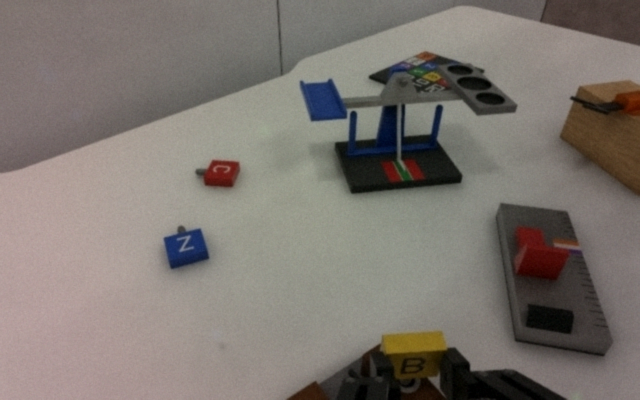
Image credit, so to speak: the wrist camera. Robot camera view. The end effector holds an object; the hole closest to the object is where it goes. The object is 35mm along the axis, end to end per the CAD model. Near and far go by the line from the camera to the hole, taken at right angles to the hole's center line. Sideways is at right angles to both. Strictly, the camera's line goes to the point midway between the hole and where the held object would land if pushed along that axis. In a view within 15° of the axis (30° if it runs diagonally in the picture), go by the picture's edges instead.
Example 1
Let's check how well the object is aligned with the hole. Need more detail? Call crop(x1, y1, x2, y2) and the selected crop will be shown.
crop(360, 300, 460, 400)
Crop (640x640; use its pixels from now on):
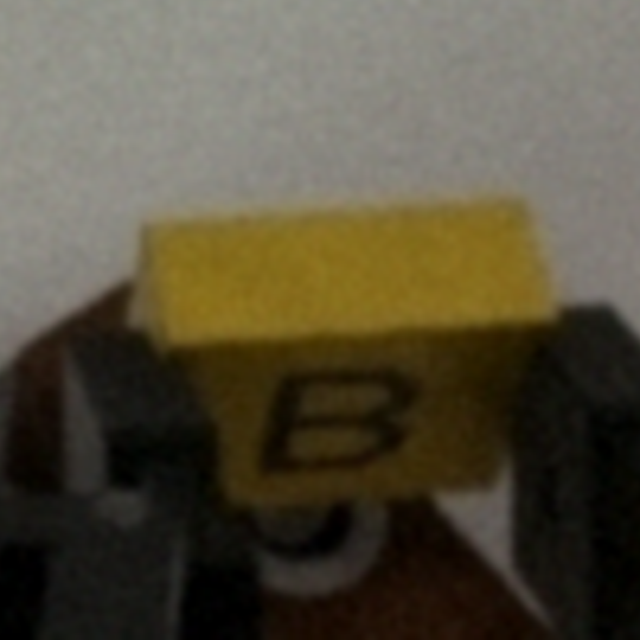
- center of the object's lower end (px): [285, 514]
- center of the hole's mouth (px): [293, 505]
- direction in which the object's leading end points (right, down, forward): [0.01, 0.74, 0.68]
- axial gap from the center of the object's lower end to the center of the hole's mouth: 1.4 mm
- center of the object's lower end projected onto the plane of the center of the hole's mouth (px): [282, 524]
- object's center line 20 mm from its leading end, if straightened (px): [321, 362]
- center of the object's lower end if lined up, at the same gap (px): [295, 495]

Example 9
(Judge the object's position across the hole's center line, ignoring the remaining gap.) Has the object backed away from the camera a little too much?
No

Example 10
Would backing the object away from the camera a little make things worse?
No

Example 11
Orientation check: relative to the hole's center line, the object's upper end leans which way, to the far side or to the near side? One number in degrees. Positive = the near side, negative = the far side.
+4.1

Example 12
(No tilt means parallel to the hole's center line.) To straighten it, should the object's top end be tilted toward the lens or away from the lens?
Away from the lens, 4.1 degrees.
